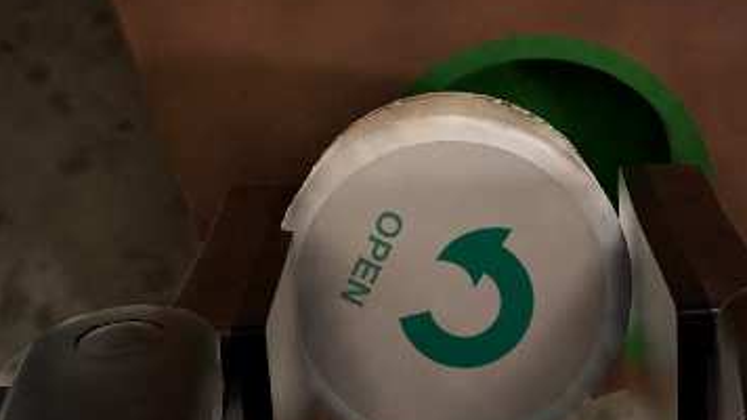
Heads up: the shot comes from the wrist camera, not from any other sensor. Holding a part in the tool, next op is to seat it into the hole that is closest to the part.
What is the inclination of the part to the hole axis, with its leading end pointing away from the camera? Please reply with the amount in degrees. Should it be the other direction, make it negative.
6.5
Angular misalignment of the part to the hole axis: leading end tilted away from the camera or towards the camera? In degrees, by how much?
Away, 6.5°
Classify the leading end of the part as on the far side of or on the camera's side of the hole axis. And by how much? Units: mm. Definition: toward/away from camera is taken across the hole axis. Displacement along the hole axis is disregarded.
Far side, 0.6 mm
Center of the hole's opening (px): x=535, y=207
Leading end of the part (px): x=450, y=245
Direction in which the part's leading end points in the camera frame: [0.04, -0.17, 0.98]
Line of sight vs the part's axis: 9.8°
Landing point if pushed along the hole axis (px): x=451, y=219
